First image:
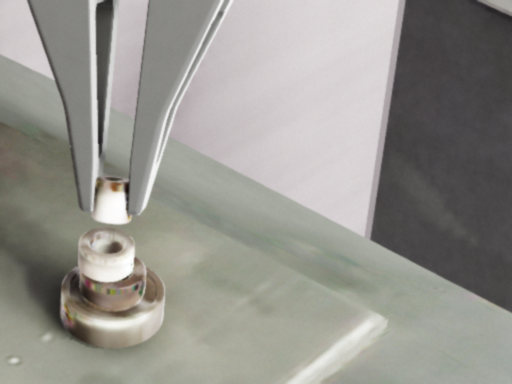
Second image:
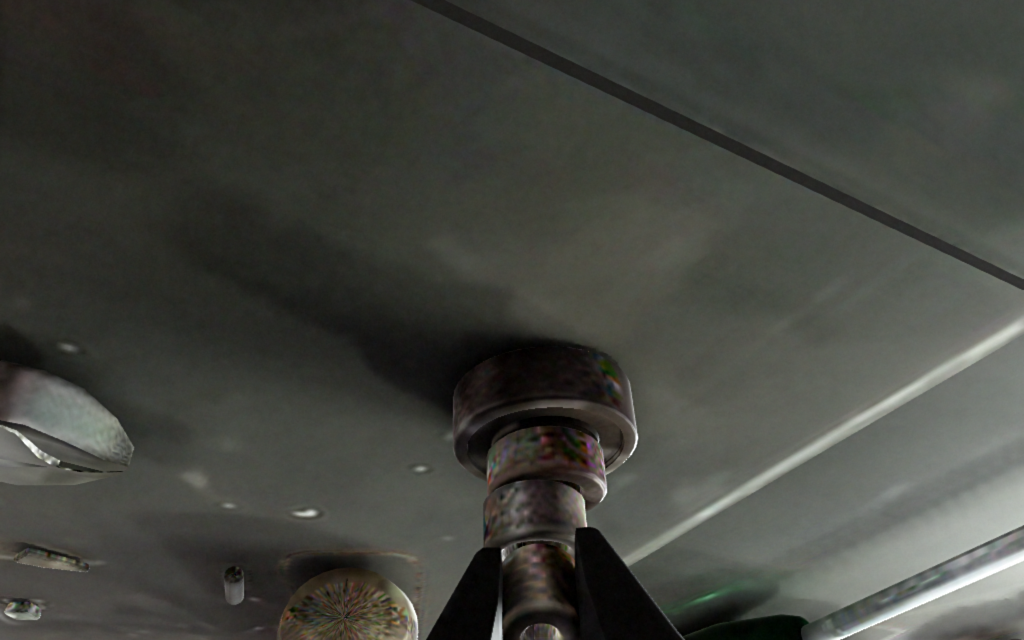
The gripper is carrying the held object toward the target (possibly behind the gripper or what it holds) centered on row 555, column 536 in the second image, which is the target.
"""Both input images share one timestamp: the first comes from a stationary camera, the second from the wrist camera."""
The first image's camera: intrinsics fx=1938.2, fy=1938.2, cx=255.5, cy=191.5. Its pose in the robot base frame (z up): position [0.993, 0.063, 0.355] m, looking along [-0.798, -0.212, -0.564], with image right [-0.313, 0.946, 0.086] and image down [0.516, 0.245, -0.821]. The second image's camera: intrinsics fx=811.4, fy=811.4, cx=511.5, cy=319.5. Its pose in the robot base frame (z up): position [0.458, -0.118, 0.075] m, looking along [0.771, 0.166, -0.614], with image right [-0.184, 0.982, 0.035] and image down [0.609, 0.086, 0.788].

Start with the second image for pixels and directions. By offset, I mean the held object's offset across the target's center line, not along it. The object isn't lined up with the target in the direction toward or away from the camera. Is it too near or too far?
Too near
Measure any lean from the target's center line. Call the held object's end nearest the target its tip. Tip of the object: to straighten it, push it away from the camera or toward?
Toward
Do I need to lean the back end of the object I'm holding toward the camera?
No.
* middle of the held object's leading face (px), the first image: (110, 220)
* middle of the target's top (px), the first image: (107, 241)
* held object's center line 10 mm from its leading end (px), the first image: (114, 186)
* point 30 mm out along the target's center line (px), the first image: (111, 154)
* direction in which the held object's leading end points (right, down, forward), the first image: [-0.11, 0.98, 0.16]
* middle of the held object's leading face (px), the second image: (538, 570)
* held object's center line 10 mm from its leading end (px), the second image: (541, 625)
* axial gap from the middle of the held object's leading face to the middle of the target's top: 4 mm
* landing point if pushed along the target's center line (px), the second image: (537, 543)
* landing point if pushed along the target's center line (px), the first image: (110, 232)
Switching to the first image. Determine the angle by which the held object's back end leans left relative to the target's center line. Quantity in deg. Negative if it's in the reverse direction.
-3
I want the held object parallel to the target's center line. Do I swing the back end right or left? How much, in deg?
left, 3 degrees
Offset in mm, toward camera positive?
-5 mm
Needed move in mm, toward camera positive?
5 mm
